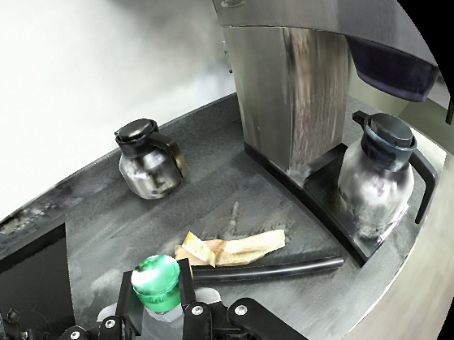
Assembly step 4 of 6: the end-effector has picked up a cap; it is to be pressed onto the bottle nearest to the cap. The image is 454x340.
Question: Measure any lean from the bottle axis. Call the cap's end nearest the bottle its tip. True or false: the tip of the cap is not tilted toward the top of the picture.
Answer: True
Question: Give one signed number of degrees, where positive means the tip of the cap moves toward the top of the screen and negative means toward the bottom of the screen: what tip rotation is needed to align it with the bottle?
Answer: 12
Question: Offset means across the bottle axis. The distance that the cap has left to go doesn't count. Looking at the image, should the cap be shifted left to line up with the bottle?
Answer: Yes
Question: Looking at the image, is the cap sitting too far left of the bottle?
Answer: No
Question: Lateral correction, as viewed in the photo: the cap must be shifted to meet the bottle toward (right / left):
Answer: Left
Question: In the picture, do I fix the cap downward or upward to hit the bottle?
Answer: Fix it downward in the picture.
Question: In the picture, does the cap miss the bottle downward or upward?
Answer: It misses upward in the picture.
